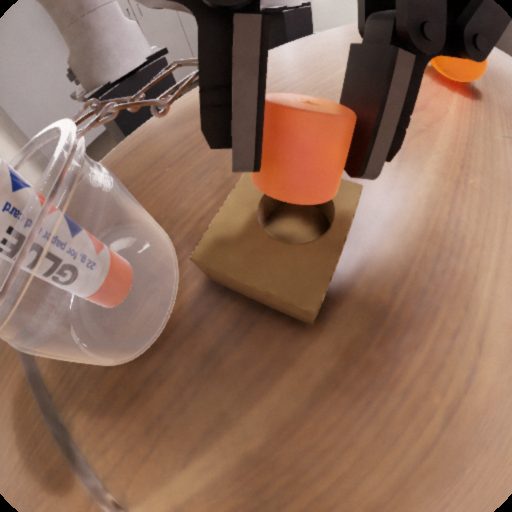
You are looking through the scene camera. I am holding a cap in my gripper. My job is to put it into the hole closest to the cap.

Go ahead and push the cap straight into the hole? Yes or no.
No. Tilt the cap's upper end 12 degrees to the left and 18 degrees toward the viewer, pivoting on its lower end. Then guide it straight in.
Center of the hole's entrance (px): (296, 208)
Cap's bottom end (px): (294, 179)
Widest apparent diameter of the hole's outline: 78 px
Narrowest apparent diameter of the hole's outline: 63 px
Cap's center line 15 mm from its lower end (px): (302, 134)
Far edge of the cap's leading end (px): (290, 161)
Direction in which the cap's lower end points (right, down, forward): [-0.06, 0.67, 0.74]
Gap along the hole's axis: 15.1 mm
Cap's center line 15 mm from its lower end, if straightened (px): (292, 142)
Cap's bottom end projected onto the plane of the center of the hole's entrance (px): (296, 208)
